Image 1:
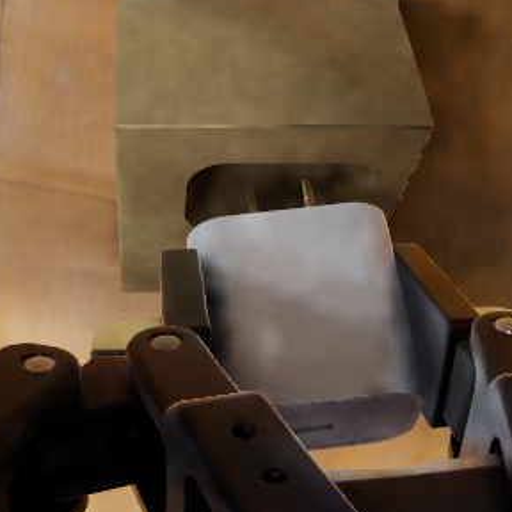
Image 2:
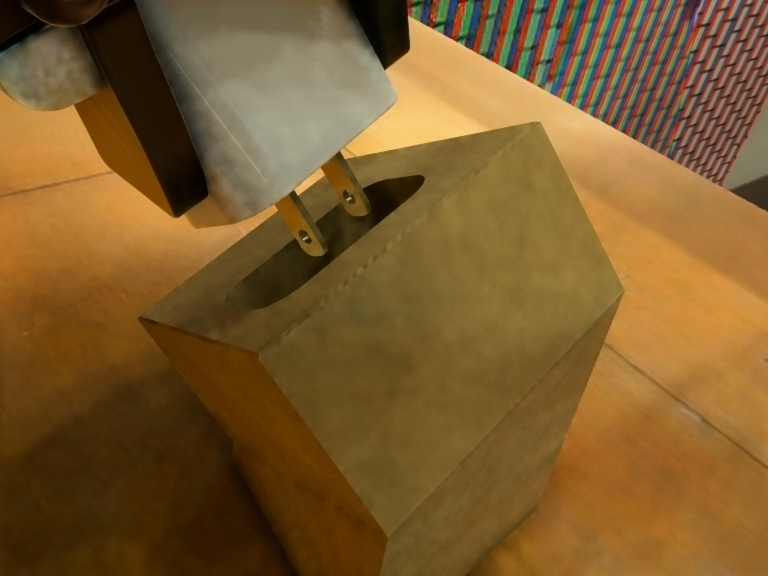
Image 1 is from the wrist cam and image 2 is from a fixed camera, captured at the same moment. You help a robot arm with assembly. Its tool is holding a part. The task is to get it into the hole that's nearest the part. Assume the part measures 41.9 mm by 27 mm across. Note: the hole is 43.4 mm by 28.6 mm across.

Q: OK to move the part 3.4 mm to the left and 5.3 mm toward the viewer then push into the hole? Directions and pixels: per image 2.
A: No. That move goes the wrong way. Tilt the part's rear end 3 deg away from the viewer, pivoting on its leading end. Roll it 9 deg clockwise, as seen from its rear end. Move the part 3.4 mm to the left and 5.3 mm away from the viewer. Then guide it straight in.

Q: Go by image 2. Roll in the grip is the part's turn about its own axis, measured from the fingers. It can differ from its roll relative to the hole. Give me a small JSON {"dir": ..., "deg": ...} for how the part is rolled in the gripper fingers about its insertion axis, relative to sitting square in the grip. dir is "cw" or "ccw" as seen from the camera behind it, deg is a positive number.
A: {"dir": "ccw", "deg": 9}

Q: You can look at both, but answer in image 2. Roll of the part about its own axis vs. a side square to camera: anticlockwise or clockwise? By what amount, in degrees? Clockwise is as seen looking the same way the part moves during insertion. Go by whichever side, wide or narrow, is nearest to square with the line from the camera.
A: 33 deg anticlockwise
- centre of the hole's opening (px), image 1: [279, 199]
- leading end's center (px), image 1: [278, 185]
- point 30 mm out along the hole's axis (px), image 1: [292, 317]
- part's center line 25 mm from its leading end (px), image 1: [292, 280]
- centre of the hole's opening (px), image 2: [323, 239]
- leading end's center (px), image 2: [341, 233]
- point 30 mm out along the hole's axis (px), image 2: [235, 103]
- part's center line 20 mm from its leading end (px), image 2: [285, 141]
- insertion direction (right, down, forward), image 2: [0.50, 0.79, 0.34]
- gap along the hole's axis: 0.4 mm
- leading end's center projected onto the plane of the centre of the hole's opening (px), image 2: [342, 235]
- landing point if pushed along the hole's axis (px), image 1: [278, 184]

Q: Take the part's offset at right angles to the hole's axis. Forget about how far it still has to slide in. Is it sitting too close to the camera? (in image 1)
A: Yes

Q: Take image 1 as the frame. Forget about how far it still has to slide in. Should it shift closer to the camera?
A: No
